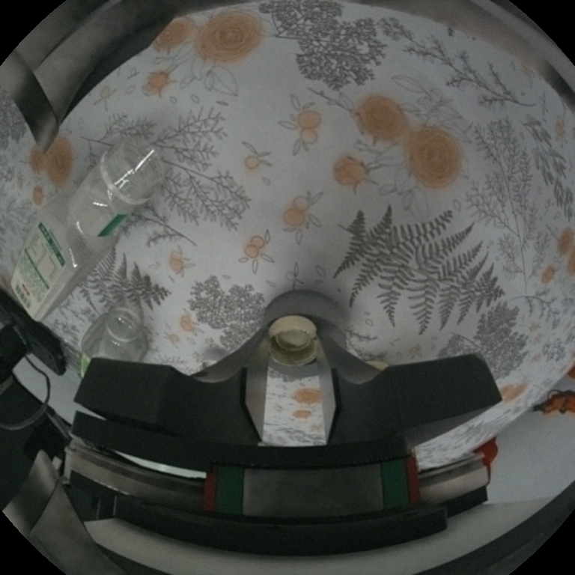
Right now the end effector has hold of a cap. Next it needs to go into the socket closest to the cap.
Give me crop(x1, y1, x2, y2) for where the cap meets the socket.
crop(200, 220, 360, 380)
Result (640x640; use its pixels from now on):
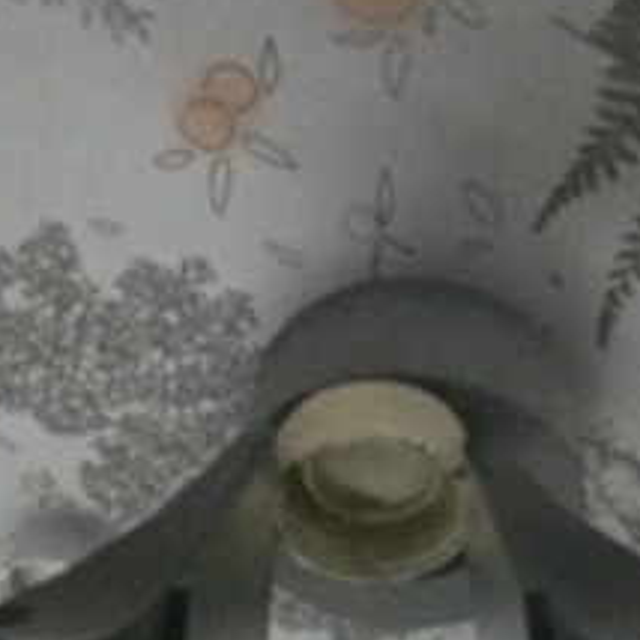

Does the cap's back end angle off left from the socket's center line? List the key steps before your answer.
Leading end at [372, 456]
10 mm back along its center line: [372, 500]
If it were straight, that would be at [368, 500]
The difference has a component of 3.6 px right
At about 6.71 px/mm, that's 3.6 / 6.71 = 0.5 mm
Its back end leans asin(0.5 / 10) = 3° that way, so its leading end points left
Answer: No

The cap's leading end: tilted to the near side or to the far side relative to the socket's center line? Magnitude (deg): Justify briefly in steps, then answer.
If it were straight, the cap would be seen about 42° from end-on
It's seen about 41° from end-on
Its back end leans 42 - 41 = 1° to the near side, so its leading end points to the far side
Answer: 1° to the far side

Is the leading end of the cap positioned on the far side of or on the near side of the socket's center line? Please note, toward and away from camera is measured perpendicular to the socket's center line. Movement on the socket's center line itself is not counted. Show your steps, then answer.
Leading end at [372, 456], socket at [404, 519]
Gap along the axis ≈ 5.5 mm
Pushed straight in, it lands at [374, 433]
Its miss has a component of 83.0 px to the near side
Scale that way ≈ 4.37 px/mm
Offset = 83.0 / 4.37 = 19.0 mm
Answer: Near side
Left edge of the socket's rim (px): [310, 511]
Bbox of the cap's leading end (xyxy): [276, 379, 468, 523]
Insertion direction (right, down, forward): [0.08, -0.51, 0.86]
